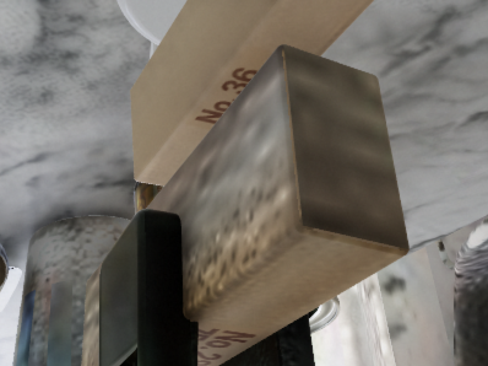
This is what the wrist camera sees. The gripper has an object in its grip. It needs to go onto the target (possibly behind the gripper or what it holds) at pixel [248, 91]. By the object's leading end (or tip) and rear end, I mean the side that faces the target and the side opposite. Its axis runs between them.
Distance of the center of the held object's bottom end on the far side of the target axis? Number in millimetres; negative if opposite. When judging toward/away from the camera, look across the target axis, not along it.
-1.4
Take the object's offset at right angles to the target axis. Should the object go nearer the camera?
No
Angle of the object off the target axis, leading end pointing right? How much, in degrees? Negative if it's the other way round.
3
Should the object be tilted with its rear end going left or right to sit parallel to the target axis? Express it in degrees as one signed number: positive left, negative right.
-3
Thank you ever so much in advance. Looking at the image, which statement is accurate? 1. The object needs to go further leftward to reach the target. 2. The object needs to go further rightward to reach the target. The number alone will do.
2
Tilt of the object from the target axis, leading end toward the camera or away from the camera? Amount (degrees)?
3° away
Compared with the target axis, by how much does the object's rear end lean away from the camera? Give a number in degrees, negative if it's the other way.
-3
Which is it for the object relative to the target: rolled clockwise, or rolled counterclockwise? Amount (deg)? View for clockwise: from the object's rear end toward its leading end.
1° counterclockwise
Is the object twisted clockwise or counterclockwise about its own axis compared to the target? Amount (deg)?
1° counterclockwise
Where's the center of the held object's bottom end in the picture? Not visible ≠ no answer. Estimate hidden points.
(196, 202)
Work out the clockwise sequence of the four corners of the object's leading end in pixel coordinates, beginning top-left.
(280, 38), (380, 73), (151, 290), (85, 280)
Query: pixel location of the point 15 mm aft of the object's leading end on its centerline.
(198, 286)
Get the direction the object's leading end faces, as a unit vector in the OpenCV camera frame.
[-0.01, -0.89, 0.46]
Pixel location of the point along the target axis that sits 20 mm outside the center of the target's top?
(261, 189)
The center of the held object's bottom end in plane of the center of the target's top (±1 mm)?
No
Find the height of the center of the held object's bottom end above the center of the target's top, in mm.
21.7
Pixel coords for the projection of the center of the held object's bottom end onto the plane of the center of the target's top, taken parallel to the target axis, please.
(186, 94)
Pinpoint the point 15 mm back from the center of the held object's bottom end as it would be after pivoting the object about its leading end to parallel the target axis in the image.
(204, 288)
